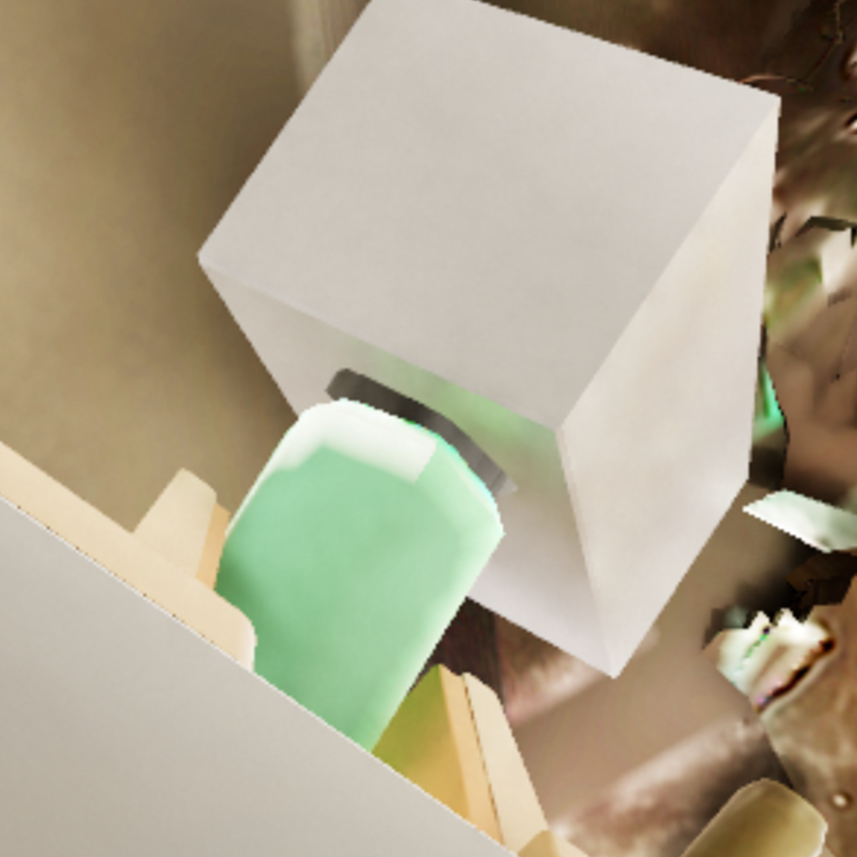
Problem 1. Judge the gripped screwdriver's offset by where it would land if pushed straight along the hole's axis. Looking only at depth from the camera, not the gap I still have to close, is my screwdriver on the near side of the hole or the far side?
It's on the near side.
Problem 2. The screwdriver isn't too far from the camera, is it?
No, it isn't.
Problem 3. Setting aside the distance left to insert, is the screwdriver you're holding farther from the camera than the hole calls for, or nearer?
Nearer
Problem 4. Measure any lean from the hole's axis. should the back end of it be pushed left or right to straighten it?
left
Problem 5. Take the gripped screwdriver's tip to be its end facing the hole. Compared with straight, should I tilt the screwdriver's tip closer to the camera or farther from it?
Closer to the camera.
